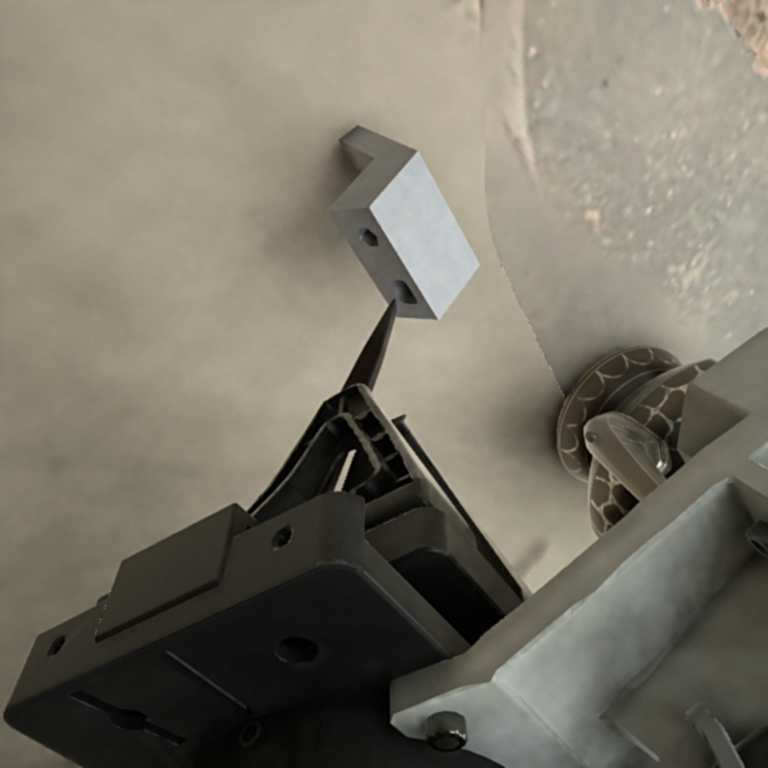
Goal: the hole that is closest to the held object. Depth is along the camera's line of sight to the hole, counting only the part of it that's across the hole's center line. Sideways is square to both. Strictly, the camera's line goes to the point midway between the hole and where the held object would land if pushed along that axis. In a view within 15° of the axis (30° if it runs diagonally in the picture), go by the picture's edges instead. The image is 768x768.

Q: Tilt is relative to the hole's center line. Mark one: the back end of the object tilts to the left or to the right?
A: right

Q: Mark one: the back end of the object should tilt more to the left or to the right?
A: left

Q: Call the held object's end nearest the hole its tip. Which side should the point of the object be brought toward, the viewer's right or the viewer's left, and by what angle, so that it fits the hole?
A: The viewer's right, 10.7°

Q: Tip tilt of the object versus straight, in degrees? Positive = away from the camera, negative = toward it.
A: +13.2°

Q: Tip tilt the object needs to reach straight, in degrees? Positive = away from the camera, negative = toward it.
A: -13.2°

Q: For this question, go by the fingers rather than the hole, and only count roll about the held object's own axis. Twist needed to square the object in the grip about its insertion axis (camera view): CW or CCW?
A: CCW

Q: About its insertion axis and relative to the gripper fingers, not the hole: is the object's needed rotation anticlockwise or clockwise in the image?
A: anticlockwise

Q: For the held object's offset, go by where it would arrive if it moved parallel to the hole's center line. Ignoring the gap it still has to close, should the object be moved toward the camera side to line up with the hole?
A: Yes

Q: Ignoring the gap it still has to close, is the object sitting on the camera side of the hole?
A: No

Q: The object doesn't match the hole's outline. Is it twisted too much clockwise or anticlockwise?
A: clockwise

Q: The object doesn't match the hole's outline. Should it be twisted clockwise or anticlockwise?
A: anticlockwise
